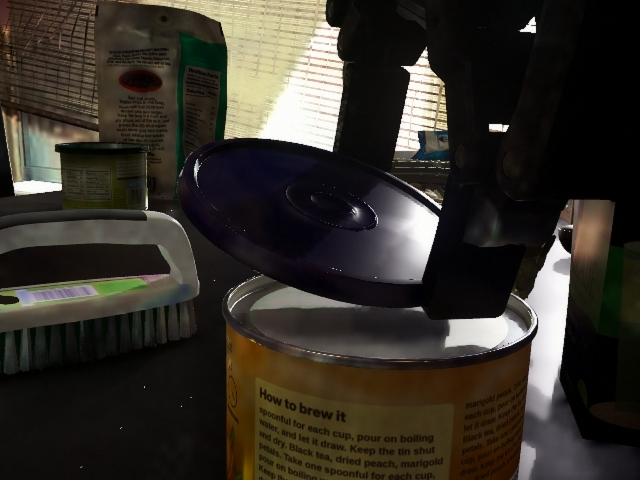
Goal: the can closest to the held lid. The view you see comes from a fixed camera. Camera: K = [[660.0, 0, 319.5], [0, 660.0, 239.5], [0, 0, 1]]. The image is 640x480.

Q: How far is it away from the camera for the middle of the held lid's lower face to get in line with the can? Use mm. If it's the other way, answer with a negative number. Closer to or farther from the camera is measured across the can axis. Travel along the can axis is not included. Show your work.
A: Leading end at (325, 219), can at (377, 300)
Gap along the axis ≈ 19.4 mm
Pushed straight on, it lands at (323, 282)
Its miss has a component of 16.2 px away from the camera
Scale that way ≈ 0.97 px/mm
Offset = 16.2 / 0.97 = 16.7 mm
So: -16.7
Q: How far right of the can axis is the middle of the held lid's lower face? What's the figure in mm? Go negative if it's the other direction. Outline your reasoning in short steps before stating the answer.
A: Leading end at (325, 219), can at (377, 300)
Gap along the axis ≈ 19.4 mm
Pushed straight on, it lands at (323, 282)
Its miss has a component of 54.5 px left
Scale that way ≈ 3.4 px/mm
Offset = 54.5 / 3.4 = 16.0 mm
So: -16.0
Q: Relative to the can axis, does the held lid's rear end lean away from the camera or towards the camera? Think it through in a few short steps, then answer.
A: If it were straight, the held lid would be seen about 80° from end-on
It's seen about 66° from end-on
Its rear end leans 80 - 66 = 14° towards the camera, so its leading end points away from the camera
So: towards
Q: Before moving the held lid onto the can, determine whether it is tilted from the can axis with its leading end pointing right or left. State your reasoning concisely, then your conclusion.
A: Leading end at (325, 219)
10 mm back along its center line: (335, 190)
If it were straight, that would be at (326, 186)
The difference has a component of 9.5 px right
At about 3.38 px/mm, that's 9.5 / 3.38 = 2.8 mm
Its rear end leans asin(2.8 / 10) = 16° that way, so its leading end points left
So: left
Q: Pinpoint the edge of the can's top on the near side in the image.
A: (383, 360)
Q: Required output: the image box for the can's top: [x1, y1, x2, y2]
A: [223, 263, 539, 360]
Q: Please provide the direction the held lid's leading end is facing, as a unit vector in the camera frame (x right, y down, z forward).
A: [-0.29, 0.85, 0.43]
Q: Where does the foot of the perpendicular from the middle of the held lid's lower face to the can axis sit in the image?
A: (380, 233)
